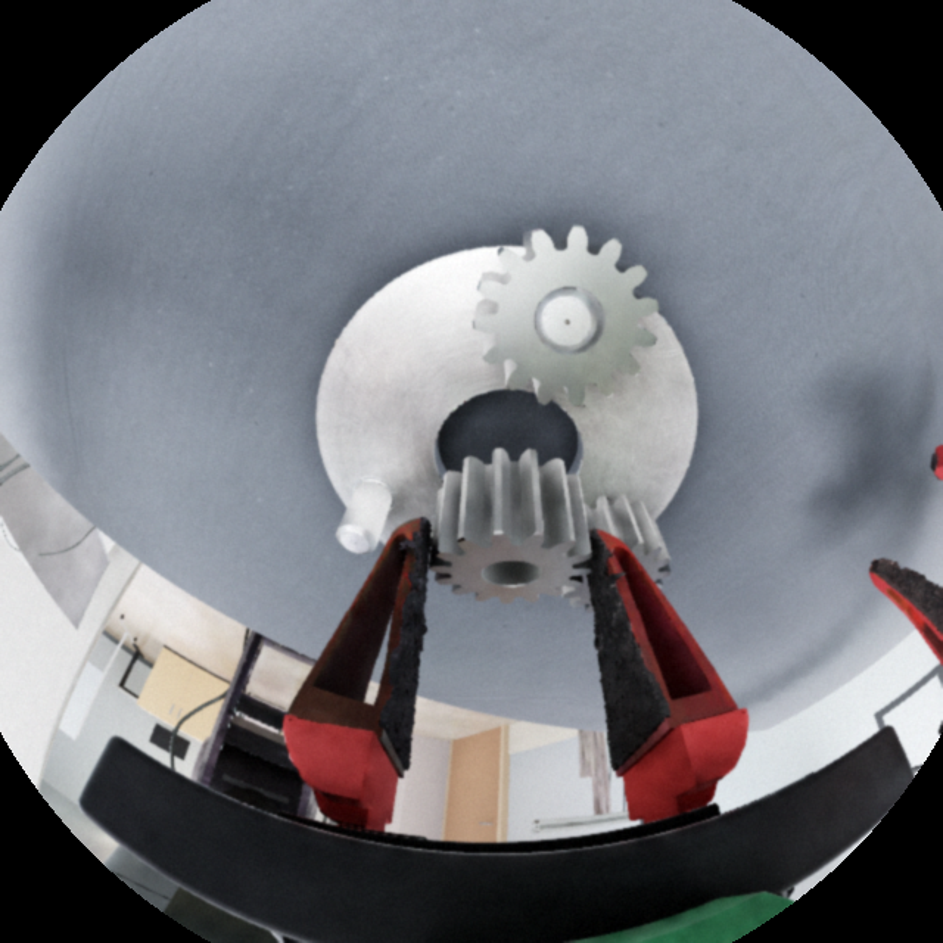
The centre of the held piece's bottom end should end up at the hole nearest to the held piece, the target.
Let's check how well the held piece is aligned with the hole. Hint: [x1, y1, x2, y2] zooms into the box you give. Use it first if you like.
[350, 280, 690, 620]
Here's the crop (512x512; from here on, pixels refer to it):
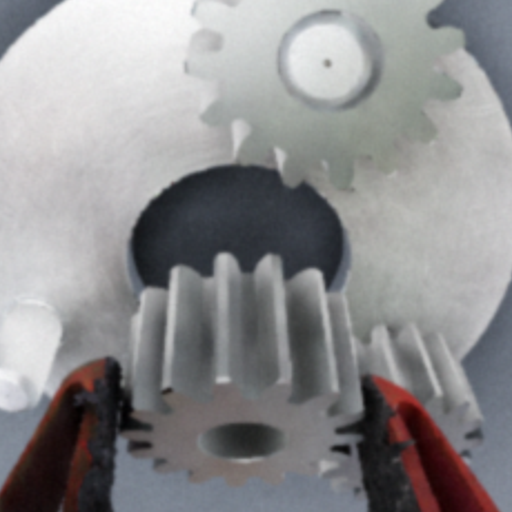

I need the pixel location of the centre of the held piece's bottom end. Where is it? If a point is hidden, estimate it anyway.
(241, 327)

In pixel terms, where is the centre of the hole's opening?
(238, 269)

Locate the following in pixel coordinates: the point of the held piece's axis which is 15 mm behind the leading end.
(242, 393)

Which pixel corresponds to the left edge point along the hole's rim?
(127, 274)

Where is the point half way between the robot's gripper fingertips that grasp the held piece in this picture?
(240, 397)

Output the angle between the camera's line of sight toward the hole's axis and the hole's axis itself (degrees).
33.6°

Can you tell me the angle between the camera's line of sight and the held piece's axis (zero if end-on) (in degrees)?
52.8°

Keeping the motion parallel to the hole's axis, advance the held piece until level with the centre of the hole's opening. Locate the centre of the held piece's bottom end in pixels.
(238, 269)

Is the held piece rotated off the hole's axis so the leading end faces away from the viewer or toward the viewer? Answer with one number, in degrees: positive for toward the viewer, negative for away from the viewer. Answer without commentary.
13.3

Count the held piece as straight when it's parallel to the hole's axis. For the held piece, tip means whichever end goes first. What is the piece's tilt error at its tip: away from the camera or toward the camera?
The tip is off by 13.3° toward the camera.

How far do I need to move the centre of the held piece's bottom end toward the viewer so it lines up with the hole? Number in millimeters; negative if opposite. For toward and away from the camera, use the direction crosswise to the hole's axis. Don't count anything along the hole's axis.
0.0
